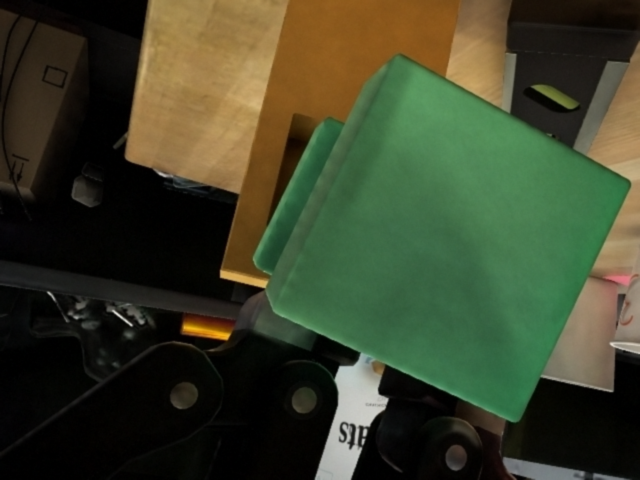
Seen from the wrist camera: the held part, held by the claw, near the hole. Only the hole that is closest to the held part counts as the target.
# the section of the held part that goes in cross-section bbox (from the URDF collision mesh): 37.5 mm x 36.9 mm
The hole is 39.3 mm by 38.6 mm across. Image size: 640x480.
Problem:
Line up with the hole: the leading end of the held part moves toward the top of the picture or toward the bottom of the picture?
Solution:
up
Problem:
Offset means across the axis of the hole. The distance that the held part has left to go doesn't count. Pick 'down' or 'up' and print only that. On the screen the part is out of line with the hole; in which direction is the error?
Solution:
down
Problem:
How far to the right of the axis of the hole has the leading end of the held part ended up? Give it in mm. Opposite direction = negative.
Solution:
-5
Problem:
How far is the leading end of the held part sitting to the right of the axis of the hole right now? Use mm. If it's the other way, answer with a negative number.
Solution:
-5
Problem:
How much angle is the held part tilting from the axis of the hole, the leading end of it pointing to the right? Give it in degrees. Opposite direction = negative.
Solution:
+0.5
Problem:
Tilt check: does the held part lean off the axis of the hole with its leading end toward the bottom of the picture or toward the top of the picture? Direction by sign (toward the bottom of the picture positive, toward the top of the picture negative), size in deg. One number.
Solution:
-10.3
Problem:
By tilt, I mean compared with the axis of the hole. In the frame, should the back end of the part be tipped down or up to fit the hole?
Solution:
up
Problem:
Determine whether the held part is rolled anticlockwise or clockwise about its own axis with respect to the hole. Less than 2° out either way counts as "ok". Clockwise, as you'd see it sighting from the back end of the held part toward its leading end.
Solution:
clockwise
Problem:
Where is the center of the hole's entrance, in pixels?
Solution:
[338, 184]
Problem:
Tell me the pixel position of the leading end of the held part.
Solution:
[350, 225]
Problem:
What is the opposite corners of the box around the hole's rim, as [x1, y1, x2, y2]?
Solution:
[265, 112, 408, 256]
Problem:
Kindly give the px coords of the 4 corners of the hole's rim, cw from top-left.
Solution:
[293, 112], [408, 143], [384, 256], [265, 226]
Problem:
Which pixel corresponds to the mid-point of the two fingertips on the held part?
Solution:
[424, 208]
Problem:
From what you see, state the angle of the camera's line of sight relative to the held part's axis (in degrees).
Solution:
11.7
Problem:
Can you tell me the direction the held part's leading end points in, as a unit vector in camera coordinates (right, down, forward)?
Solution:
[-0.15, -0.06, 0.99]
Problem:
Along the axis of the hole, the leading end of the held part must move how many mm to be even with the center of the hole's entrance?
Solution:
40 mm
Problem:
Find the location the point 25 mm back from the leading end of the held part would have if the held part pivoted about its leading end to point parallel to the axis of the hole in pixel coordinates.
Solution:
[375, 208]
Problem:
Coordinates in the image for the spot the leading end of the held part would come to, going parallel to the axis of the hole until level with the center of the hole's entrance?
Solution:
[323, 244]
